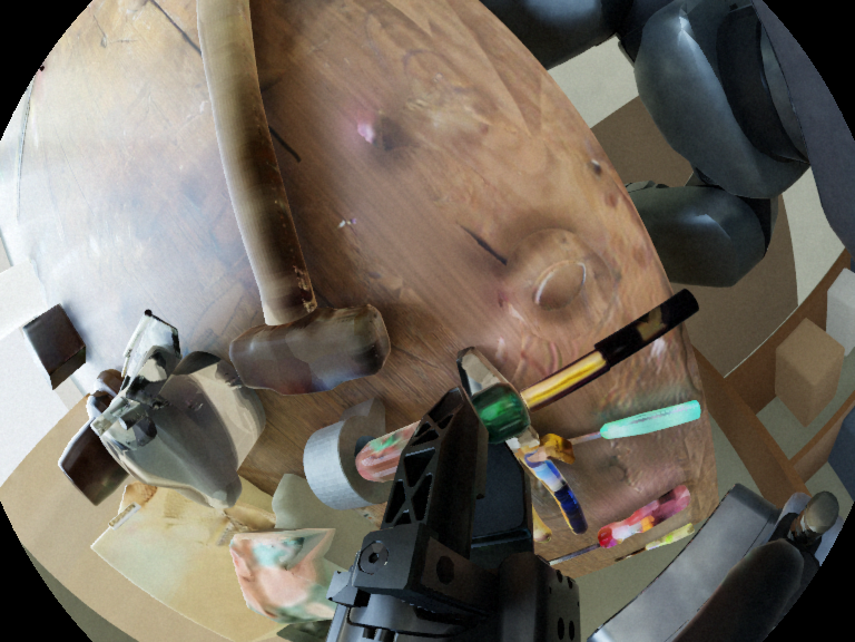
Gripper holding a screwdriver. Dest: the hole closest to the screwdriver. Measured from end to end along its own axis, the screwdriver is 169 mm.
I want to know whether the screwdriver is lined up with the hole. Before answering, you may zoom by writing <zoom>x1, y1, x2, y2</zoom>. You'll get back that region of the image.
<zoom>300, 420, 430, 550</zoom>
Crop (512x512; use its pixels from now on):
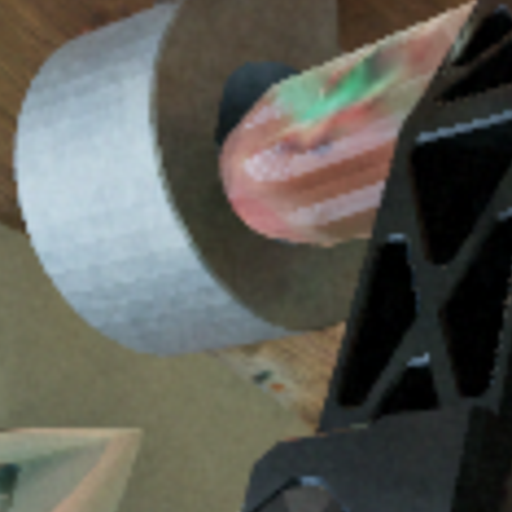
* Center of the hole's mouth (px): (285, 151)
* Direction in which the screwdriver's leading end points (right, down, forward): [-0.83, 0.48, 0.27]
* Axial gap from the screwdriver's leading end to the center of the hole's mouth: 4.2 mm
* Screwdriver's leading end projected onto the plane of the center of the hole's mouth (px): (235, 189)
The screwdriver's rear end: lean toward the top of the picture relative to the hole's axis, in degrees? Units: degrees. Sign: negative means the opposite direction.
+3.0
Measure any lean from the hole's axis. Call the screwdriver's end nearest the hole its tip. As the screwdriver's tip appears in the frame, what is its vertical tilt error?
Tip tilted down
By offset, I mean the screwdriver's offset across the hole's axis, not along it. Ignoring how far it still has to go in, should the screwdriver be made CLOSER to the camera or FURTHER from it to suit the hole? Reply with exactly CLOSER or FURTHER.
FURTHER
